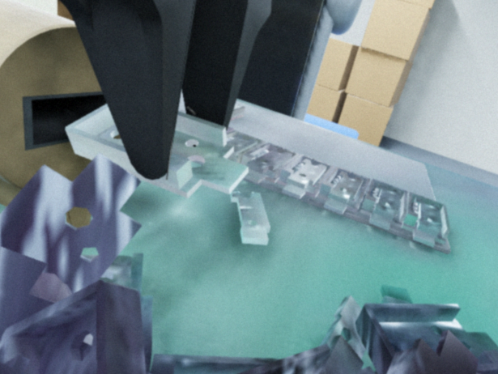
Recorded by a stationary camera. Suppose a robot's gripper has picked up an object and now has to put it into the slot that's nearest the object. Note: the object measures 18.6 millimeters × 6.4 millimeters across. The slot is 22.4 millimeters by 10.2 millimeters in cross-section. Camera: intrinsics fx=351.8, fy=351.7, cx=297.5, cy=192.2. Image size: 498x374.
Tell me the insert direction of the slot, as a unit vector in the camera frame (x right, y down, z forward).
[-0.90, -0.38, 0.22]
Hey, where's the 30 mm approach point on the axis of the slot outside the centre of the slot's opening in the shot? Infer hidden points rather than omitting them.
[181, 161]
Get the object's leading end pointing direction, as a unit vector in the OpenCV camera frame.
[-0.92, -0.33, 0.22]
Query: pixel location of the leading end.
[100, 121]
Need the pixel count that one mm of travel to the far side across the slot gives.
3.5
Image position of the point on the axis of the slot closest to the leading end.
[98, 125]
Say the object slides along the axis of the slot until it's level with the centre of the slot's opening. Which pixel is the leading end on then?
[80, 113]
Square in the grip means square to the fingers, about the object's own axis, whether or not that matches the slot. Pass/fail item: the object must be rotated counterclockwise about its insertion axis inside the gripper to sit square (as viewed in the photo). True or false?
False
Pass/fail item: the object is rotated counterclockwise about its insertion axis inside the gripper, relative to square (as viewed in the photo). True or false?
True
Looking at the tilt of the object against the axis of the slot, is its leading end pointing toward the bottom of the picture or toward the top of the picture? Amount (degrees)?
Down, 2.6°
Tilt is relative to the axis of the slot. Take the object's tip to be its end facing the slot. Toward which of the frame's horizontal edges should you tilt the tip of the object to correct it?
Toward the top edge
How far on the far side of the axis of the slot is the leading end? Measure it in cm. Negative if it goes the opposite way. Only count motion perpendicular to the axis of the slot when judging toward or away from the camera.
0.00
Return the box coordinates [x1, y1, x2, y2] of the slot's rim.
[31, 93, 117, 145]
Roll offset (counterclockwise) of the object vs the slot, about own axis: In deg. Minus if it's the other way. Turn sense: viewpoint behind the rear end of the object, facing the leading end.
20.4
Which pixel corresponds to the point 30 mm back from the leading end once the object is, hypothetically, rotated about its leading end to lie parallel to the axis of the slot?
[205, 166]
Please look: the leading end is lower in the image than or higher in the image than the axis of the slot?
Higher
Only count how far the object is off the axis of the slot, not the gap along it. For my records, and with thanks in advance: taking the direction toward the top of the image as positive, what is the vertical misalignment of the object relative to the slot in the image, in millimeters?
+1.0 mm
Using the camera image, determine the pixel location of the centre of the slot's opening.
[79, 117]
